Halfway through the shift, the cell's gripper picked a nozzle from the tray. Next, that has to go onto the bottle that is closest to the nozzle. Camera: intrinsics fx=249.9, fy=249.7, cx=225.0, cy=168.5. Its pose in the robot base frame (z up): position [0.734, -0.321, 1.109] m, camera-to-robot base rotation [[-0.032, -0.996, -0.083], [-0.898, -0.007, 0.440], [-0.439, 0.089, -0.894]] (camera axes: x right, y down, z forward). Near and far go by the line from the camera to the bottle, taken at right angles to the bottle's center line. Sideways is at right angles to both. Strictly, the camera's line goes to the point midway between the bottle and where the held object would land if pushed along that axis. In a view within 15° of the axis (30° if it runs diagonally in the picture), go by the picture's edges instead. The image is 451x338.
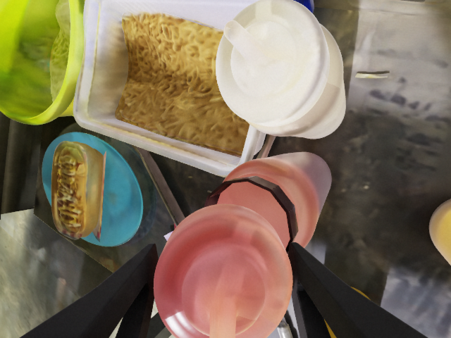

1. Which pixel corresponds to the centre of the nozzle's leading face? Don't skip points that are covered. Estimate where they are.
(223, 266)
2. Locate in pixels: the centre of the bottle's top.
(242, 227)
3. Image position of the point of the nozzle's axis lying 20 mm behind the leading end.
(222, 294)
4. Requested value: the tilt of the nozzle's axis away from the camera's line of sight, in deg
27
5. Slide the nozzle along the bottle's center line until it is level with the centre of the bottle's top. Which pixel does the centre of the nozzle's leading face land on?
(241, 248)
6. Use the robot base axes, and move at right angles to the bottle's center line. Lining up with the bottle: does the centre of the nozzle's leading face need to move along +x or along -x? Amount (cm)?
1.1 cm +x
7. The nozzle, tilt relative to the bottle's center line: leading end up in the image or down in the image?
up
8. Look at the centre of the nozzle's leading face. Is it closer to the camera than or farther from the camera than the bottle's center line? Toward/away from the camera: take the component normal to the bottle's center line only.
farther
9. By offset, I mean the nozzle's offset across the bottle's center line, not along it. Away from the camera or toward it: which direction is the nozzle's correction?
Toward the camera.
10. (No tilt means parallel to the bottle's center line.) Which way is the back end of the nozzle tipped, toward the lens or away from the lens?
Toward the lens
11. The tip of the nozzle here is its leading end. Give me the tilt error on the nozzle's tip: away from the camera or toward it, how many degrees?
Away from the camera, 19°
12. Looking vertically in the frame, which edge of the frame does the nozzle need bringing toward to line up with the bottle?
The top edge
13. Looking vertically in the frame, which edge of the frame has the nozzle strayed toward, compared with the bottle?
The bottom edge
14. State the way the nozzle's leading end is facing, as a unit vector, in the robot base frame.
[0.02, 0.44, -0.90]
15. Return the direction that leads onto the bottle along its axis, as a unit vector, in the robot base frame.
[0.00, 0.00, -1.00]
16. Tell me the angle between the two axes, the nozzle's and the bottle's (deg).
26
